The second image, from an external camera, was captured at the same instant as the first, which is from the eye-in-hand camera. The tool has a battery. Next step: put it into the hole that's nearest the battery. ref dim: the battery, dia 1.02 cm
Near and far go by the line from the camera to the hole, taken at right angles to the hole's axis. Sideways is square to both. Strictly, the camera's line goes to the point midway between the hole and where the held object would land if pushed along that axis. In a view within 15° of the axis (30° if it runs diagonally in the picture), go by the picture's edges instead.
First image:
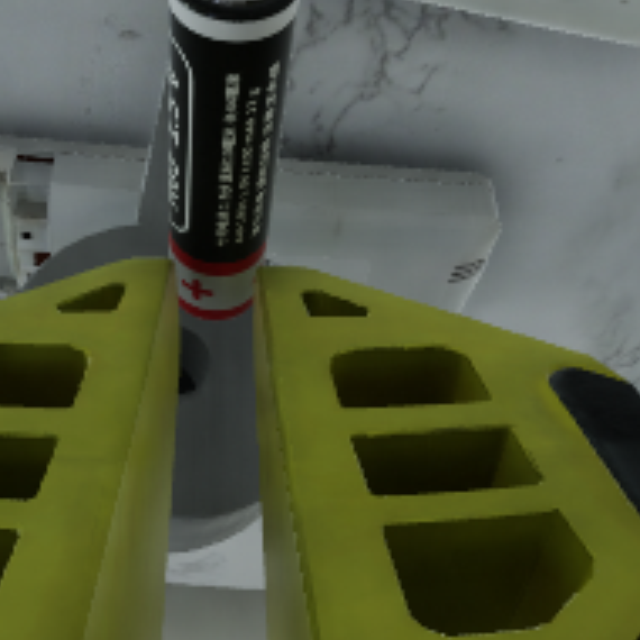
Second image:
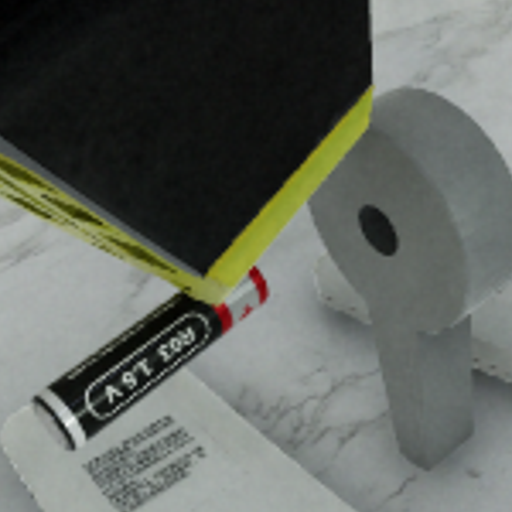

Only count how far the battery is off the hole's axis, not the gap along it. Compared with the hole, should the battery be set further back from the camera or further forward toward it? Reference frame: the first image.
Further back
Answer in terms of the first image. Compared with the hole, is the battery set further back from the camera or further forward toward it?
Further forward
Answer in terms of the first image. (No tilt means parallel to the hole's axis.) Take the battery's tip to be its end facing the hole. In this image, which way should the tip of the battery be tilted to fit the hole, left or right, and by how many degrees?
Left, 10 degrees
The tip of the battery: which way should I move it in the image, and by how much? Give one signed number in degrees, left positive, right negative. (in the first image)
10°
